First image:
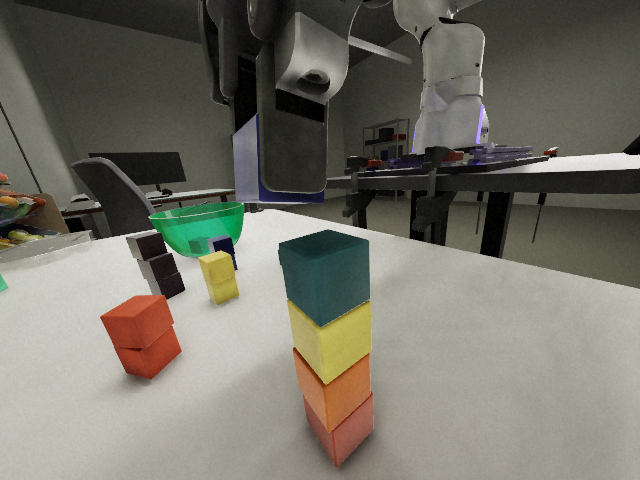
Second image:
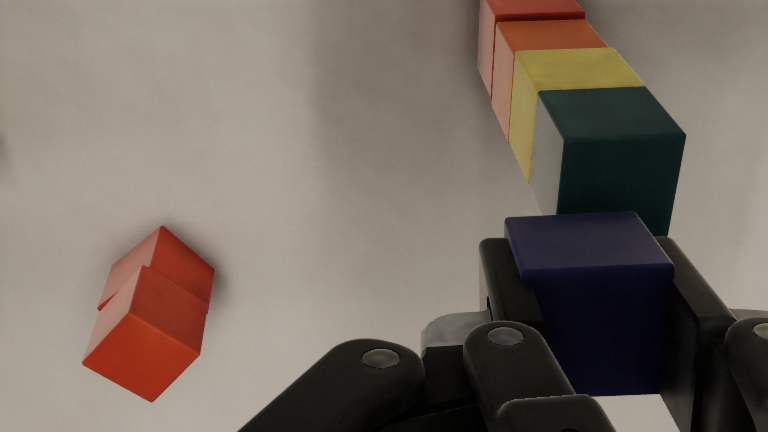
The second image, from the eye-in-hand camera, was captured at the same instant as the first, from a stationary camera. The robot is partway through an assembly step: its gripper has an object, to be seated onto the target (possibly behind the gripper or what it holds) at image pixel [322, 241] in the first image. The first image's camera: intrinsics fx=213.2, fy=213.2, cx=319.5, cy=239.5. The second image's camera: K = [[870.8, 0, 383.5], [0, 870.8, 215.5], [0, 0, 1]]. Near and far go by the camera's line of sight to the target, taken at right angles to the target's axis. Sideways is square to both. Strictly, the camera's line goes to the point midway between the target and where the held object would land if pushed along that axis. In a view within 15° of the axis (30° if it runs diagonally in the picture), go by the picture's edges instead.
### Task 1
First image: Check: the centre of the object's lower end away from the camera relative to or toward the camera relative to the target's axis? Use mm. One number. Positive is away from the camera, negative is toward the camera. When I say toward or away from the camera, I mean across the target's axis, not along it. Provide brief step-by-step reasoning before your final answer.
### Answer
The first image: leading end at (278, 202), target at (322, 241)
The second image: leading end at (568, 272), target at (618, 191)
Let g be the gap along the axis, d the offset away from the first image's camera, and s the offset to the right in the first image
s ≈ -14.7 mm
In the first image it looks 16.3 mm out along the axis: 0.95 g + 0.31 d + 0.03 s = 16.3
In the second image it looks 8.8 mm out along the axis: 0.58 g - 0.72 d - 0.38 s = 8.8
Solving: g = 15.1 mm, d = 7.7 mm
=> 7.7
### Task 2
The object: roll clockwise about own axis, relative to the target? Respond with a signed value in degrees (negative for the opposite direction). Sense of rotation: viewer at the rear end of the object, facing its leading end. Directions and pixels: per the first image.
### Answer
-2
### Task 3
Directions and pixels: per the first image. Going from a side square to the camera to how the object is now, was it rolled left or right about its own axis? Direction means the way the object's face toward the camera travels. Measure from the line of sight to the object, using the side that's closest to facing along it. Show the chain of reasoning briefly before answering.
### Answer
Across its leading end, its midline runs from (245, 202) to (306, 203)
Square to the camera, that would run from (244, 202) to (311, 203)
So it's rolled about 26° right
=> Right
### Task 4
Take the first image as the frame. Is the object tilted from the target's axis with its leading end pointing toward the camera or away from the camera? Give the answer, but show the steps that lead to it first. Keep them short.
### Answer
If it were straight, the object would be seen about 83° from end-on
It's seen about 91° from end-on
Its rear end leans 91 - 83 = 8° away from the camera, so its leading end points toward the camera
=> Toward
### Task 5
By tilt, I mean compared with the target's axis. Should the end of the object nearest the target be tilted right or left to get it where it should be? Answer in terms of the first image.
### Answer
right
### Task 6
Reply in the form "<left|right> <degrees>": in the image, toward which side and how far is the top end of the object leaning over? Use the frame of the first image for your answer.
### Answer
right 7
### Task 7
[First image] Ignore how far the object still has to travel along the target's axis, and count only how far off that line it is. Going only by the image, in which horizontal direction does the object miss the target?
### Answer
Leftward
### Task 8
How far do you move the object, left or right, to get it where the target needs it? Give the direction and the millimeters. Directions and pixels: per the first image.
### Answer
14.7 mm right
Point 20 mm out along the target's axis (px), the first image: (317, 187)
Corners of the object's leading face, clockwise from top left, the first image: (235, 202), (259, 201), (325, 203), (291, 203)
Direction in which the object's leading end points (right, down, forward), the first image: [-0.01, 0.99, 0.15]
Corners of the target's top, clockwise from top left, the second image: (564, 138), (689, 133), (668, 240), (552, 246)
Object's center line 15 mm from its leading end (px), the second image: (583, 307)
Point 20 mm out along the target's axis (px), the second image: (650, 243)
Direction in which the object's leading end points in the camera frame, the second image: [0.01, -0.36, 0.93]
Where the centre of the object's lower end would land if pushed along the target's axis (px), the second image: (550, 231)
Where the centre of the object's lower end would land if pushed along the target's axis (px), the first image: (284, 239)
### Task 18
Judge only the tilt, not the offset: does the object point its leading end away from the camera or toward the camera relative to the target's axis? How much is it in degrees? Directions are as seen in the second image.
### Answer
11 degrees away
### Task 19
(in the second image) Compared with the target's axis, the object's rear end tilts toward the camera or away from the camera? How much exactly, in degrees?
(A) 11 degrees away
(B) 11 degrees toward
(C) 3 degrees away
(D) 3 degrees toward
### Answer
B
